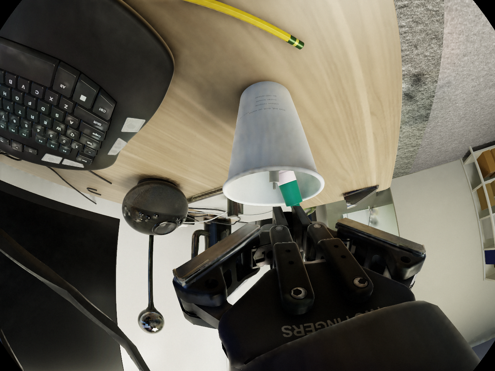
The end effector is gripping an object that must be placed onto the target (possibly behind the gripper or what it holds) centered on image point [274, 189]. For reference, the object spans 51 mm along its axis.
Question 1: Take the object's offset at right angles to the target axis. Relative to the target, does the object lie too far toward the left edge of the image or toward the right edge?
It lies too far toward the right edge.

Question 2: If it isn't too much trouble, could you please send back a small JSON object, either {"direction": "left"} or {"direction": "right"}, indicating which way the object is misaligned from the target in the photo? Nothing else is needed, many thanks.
{"direction": "right"}

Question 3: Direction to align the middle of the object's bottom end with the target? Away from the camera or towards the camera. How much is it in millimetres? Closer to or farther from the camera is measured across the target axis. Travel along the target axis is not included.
Hard to tell from this view: somewhere between 1 mm towards and 11 mm away. I'd look again from closer, or from another side.

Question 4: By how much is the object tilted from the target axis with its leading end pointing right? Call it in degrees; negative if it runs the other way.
1.1

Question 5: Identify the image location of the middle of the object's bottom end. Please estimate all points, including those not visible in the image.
(285, 213)

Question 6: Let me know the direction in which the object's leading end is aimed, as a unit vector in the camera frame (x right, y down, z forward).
[-0.02, -0.94, 0.34]

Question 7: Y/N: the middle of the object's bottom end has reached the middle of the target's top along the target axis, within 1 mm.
No

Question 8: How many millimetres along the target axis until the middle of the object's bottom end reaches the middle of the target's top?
23 mm

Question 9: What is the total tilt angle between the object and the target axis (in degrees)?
2.0 deg
